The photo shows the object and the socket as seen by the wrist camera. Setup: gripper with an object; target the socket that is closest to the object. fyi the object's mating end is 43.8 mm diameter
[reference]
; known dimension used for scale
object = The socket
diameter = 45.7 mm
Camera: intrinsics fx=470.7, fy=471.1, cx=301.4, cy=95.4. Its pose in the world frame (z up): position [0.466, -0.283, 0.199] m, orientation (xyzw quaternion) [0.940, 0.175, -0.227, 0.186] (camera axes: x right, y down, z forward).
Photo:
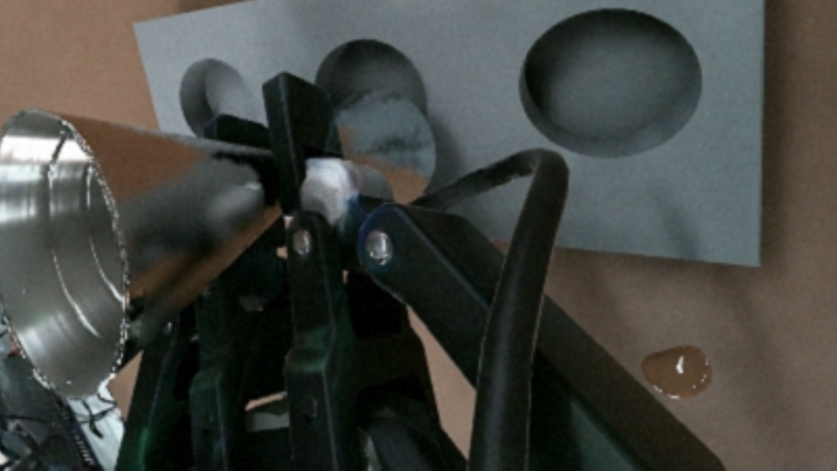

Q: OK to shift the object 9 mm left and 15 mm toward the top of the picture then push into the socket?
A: No. Tilt the object's tail end 8.1° right and 11.3° toward the bottom of the picture, pivoting on its leading end. Then make that move, and slide it straight in.
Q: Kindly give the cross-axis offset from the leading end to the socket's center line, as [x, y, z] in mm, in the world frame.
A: [-12.8, 11.4, 0.0]
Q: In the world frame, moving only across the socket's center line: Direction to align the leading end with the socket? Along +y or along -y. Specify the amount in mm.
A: 11 mm +y
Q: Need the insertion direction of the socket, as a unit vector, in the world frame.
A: [0.00, 0.00, -1.00]
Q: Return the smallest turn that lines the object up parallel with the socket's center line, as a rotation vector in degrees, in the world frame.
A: [9, 11, 0]
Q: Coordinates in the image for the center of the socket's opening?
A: (367, 98)
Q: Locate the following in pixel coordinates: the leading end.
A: (377, 148)
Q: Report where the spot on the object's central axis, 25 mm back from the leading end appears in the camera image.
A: (340, 160)
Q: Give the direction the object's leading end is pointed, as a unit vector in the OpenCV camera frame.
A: [0.60, -0.05, 0.80]
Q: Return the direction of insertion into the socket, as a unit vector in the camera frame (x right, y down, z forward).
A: [0.49, -0.27, 0.83]
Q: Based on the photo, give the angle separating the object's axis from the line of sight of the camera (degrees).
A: 29.3
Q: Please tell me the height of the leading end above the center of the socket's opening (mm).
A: 11
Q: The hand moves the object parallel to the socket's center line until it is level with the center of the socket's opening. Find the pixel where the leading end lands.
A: (387, 138)
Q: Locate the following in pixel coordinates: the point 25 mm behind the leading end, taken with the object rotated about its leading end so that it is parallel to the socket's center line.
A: (349, 177)
